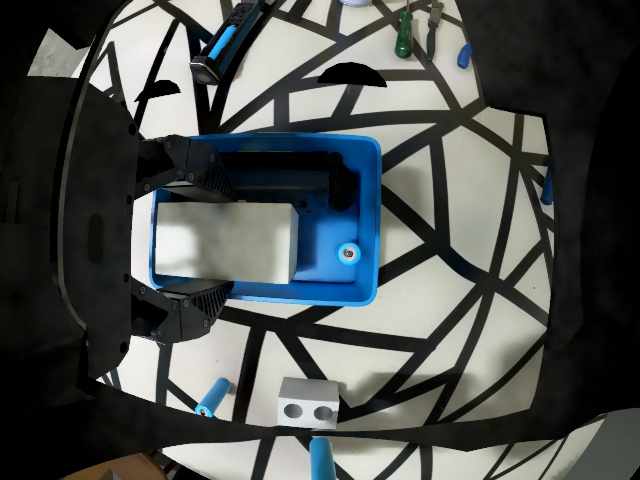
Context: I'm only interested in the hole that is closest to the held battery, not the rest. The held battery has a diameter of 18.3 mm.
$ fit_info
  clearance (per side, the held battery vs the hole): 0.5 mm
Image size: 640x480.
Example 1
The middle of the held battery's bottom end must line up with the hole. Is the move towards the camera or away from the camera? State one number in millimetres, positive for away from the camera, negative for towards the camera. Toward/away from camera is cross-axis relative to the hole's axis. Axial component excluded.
0
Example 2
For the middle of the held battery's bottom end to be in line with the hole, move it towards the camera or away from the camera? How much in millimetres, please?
0 mm
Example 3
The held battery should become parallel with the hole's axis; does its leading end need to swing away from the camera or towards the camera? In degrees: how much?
Away, 0.4°
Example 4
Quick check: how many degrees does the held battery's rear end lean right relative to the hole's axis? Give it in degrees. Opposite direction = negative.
3.4
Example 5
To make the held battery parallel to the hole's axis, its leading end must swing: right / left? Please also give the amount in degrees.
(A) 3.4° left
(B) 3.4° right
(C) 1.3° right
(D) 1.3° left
B
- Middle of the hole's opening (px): (323, 413)
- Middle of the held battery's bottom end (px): (320, 444)
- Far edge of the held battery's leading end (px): (320, 451)
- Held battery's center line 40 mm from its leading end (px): (323, 476)
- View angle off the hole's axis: 36.0°
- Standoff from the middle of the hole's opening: 49 mm
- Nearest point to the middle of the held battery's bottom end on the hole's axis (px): (323, 444)
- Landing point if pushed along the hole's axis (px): (320, 413)
